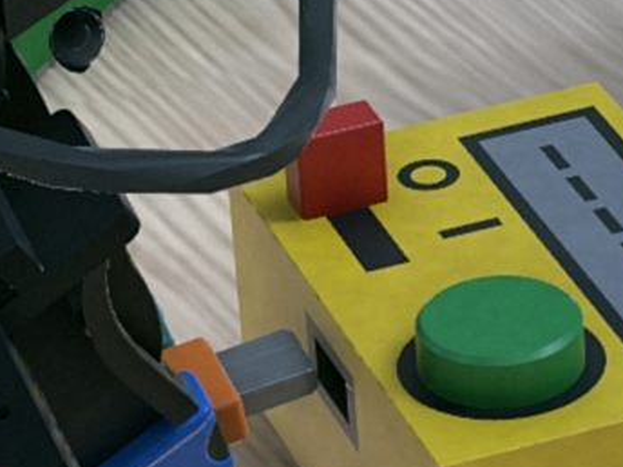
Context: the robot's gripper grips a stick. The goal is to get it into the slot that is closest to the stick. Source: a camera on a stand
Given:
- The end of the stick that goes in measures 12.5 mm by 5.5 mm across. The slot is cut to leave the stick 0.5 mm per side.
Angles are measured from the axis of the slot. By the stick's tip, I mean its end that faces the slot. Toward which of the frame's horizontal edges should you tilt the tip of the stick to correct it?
Toward the bottom edge
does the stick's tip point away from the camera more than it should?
no
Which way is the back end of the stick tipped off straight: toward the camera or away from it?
The back end is tipped away from the camera.
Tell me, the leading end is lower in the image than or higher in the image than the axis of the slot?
higher
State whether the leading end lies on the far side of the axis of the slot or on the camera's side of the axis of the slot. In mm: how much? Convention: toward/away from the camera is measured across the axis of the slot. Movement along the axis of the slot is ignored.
camera's side, 0.6 mm
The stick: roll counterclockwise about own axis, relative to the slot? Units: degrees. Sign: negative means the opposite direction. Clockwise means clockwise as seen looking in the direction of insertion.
-5.6
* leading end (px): (306, 358)
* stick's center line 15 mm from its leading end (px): (222, 388)
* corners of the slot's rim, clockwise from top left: (315, 339), (345, 382), (348, 421), (318, 378)
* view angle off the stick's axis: 80.2°
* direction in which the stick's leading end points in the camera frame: [0.93, -0.33, 0.16]
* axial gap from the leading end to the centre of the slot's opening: 3.6 mm
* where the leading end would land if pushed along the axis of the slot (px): (326, 353)
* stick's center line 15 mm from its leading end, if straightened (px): (221, 379)
